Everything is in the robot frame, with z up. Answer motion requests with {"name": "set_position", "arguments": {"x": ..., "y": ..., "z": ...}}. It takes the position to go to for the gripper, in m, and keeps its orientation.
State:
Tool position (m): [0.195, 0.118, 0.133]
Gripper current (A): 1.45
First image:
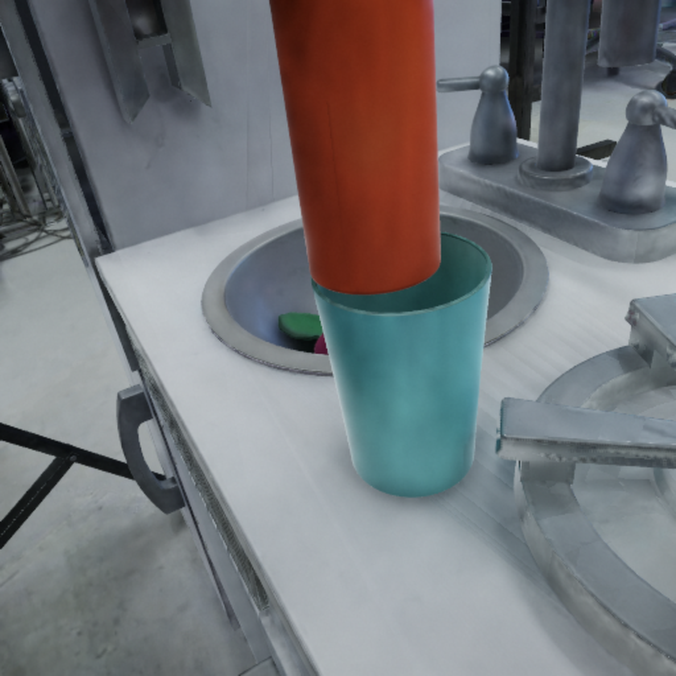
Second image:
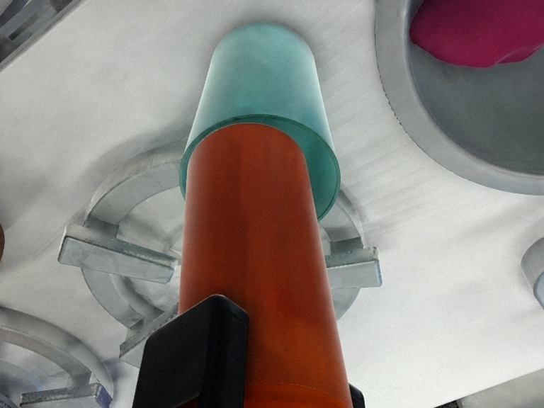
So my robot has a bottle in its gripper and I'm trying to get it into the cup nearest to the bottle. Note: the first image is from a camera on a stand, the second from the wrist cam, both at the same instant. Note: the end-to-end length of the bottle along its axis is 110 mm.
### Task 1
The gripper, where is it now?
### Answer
[0.195, 0.118, 0.133]

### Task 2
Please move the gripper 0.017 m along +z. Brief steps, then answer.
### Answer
Now at [0.195, 0.118, 0.133]
Move by [0.000, 0.000, 0.017]
x: 0.195 + 0.000 = 0.195
y: 0.118 + 0.000 = 0.118
z: 0.133 + 0.017 = 0.150
=> {"name": "set_position", "arguments": {"x": 0.195, "y": 0.118, "z": 0.150}}

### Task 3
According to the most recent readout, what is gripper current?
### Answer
1.45 A

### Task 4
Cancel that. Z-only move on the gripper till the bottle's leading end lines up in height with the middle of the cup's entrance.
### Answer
{"name": "set_position", "arguments": {"x": 0.195, "y": 0.118, "z": 0.131}}
